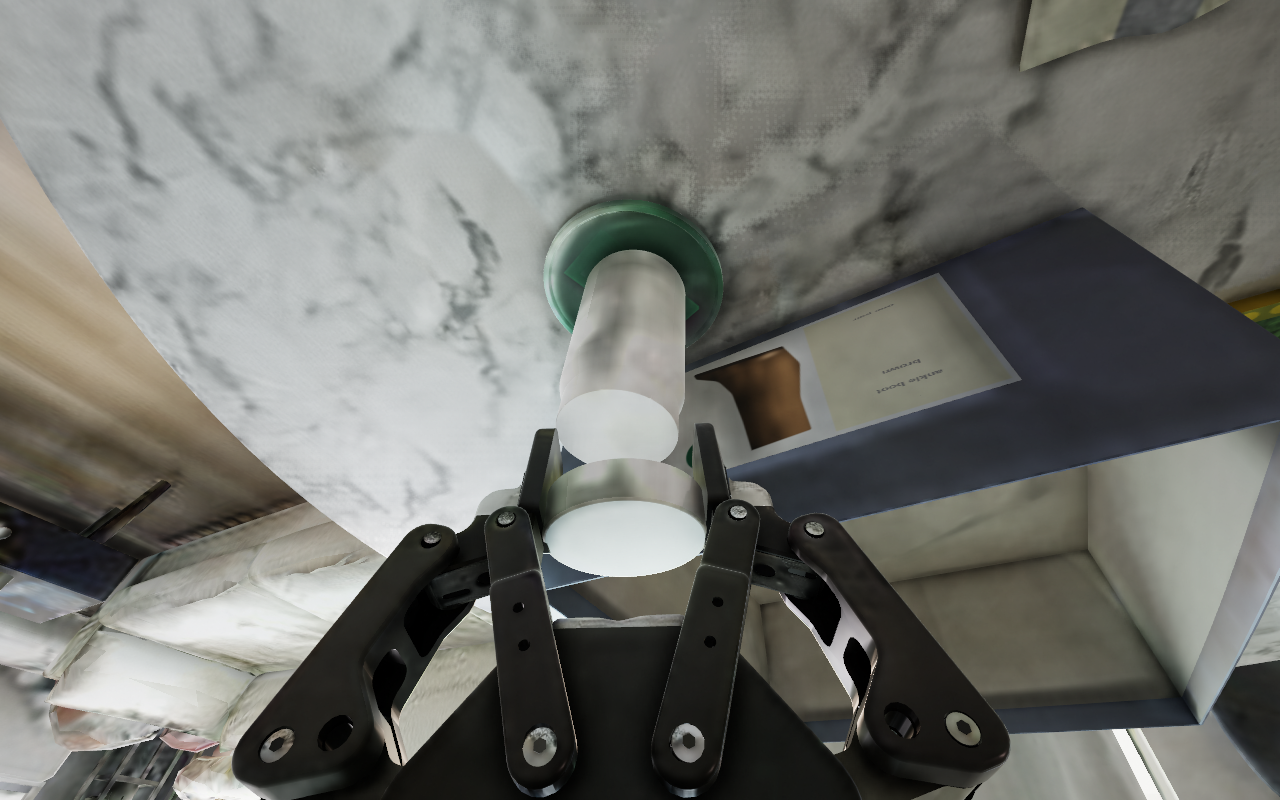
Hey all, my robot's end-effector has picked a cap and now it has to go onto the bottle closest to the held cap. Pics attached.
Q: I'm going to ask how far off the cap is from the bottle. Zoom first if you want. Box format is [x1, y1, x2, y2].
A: [500, 320, 780, 600]
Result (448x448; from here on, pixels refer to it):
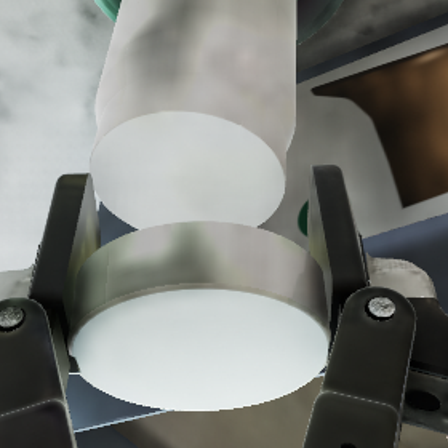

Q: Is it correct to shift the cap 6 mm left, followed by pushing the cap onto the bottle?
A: No. Swing the cap's tail end 5.5° left, pivoting on its leading end. Then make that move, and push it straight on.

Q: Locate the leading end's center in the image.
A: (200, 294)

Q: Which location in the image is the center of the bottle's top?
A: (186, 182)

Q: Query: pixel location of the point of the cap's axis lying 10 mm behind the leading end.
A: (200, 341)

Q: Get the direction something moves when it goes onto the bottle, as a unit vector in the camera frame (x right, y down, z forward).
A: [0.07, -0.70, 0.71]

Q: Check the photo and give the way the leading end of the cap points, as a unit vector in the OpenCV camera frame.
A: [-0.02, -0.73, 0.68]

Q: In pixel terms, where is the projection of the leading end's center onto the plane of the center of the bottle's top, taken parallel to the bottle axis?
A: (211, 188)

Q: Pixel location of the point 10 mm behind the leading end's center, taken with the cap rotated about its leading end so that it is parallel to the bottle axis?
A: (195, 339)
